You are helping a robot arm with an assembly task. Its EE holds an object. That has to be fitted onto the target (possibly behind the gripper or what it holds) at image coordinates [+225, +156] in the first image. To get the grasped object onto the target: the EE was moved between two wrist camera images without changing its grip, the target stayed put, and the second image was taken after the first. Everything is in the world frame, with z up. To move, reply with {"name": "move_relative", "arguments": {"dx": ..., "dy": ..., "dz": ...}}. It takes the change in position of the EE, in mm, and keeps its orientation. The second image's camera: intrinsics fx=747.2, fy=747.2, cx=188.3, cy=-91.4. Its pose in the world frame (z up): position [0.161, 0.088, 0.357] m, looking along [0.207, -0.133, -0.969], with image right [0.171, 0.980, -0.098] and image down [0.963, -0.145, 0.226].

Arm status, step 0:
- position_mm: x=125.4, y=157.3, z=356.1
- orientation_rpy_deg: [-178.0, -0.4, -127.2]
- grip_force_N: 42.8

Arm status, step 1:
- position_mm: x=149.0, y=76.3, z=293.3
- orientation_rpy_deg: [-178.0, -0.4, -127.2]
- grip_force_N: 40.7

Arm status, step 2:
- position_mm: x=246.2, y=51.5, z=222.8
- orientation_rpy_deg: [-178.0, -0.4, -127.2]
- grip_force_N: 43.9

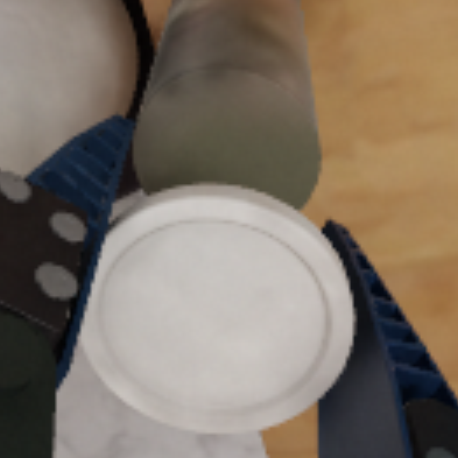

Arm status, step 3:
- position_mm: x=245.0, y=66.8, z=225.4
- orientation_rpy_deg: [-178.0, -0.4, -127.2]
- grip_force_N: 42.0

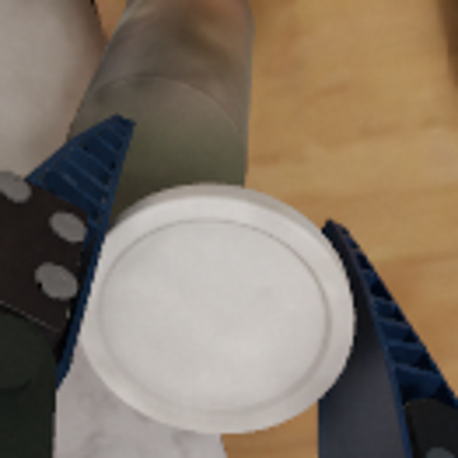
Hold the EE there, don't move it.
{"name": "move_relative", "arguments": {"dx": 0.0, "dy": 0.0, "dz": 0.0}}

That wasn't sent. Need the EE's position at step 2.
x=246.2, y=51.5, z=222.8
